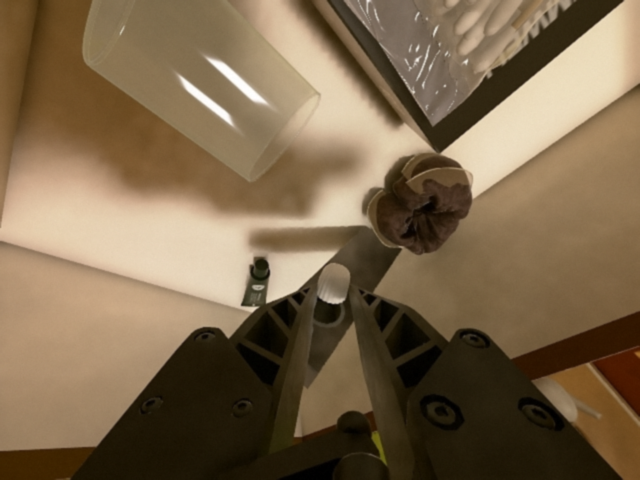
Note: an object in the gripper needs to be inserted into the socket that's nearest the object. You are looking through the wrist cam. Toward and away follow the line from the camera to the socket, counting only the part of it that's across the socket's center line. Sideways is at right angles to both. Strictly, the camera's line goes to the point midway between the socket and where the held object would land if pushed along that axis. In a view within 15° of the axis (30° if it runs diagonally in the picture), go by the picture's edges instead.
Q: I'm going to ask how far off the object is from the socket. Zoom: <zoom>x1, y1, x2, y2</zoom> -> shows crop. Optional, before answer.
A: <zoom>280, 250, 380, 350</zoom>
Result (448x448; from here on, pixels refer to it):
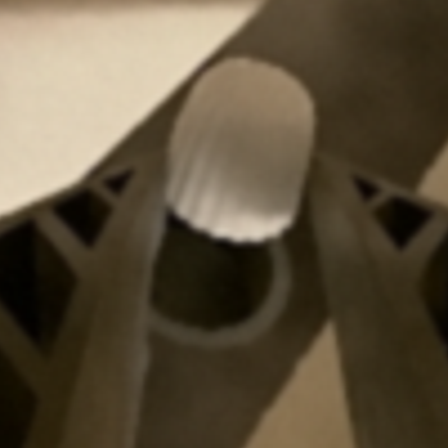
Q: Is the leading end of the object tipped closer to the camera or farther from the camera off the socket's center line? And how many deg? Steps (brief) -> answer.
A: Leading end at (228, 190)
10 mm back along its center line: (249, 117)
If it were straight, that would be at (257, 134)
The difference has a component of 12.8 px farther from the camera
At about 7.05 px/mm, that's 12.8 / 7.05 = 1.8 mm
Its back end leans asin(1.8 / 10) = 10° that way, so its leading end points closer to the camera
Answer: closer, 10 deg
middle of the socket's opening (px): (198, 256)
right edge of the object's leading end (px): (295, 217)
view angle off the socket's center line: 36 deg
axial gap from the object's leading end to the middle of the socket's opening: 12.6 mm
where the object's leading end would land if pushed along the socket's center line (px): (196, 252)
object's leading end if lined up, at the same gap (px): (230, 194)
